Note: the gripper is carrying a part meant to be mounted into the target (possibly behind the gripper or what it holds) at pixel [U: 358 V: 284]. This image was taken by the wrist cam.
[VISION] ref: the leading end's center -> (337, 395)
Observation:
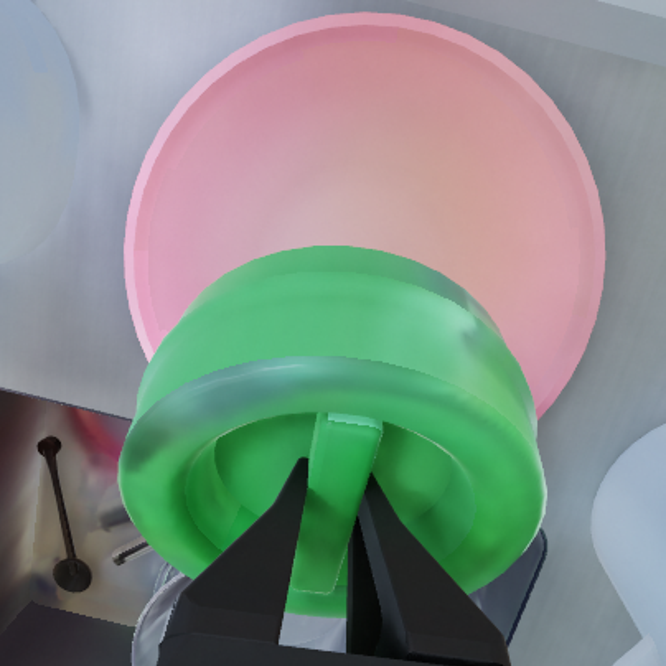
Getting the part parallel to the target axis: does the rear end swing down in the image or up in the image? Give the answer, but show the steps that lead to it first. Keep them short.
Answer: Leading end at (337, 395)
50 mm back along its center line: (329, 510)
If it were straight, that would be at (329, 456)
The difference has a component of 60.9 px down in the image
At about 3.08 px/mm, that's 60.9 / 3.08 = 19.8 mm
Its rear end leans asin(19.8 / 50) = 23° that way, so its leading end points up in the image
So: up
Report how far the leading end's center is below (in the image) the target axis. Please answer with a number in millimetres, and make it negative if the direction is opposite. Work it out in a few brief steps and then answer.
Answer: Leading end at (337, 395), target at (358, 284)
Gap along the axis ≈ 33.6 mm
Pushed straight in, it lands at (340, 368)
Its miss has a component of 84.0 px down in the image
Scale that way ≈ 2.31 px/mm
Offset = 84.0 / 2.31 = 36.4 mm
So: 36.4
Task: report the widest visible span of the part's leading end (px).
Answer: 341 px
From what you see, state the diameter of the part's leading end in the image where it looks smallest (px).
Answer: 251 px
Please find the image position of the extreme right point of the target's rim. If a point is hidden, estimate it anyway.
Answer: (592, 286)
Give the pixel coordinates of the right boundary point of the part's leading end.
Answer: (508, 399)
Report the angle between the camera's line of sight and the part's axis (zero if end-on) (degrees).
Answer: 44 degrees
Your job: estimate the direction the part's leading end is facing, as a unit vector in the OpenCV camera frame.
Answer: [0.06, -0.64, 0.77]
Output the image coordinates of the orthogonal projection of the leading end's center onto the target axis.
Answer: (357, 298)
